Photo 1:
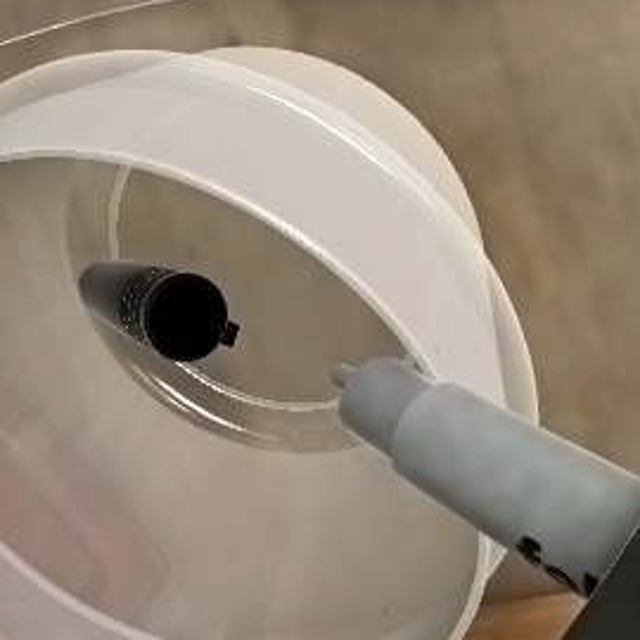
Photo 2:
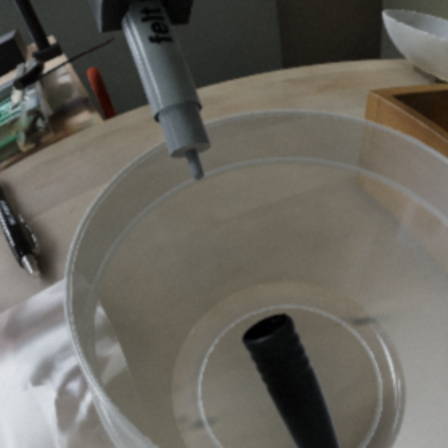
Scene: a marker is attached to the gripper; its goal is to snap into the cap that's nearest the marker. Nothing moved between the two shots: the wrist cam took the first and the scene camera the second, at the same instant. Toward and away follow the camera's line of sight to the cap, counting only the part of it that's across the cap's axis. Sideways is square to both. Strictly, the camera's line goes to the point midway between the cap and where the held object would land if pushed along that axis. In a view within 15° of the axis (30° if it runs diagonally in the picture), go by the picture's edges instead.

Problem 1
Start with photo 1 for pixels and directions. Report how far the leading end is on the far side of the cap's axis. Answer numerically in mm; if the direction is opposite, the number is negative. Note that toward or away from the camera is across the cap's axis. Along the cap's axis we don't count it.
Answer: +5
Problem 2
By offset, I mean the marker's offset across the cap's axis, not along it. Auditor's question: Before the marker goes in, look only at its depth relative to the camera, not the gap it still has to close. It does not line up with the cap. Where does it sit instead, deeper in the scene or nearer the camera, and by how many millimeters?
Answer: Deeper in the scene, 5 mm
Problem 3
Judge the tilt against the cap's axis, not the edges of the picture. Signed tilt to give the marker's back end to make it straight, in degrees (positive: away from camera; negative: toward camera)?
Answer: -12°
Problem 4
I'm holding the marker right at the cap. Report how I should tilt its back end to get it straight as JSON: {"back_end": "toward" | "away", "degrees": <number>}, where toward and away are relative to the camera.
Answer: {"back_end": "toward", "degrees": 12}
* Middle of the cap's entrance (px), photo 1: [187, 318]
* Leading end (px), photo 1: [335, 372]
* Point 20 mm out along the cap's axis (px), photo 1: [242, 338]
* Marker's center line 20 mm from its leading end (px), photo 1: [456, 447]
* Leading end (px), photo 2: [199, 179]
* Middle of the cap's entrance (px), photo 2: [265, 326]
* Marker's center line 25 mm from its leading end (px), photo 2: [168, 84]
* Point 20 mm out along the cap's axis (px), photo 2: [223, 246]
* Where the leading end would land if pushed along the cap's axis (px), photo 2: [273, 316]
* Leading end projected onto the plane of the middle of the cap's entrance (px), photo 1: [219, 331]
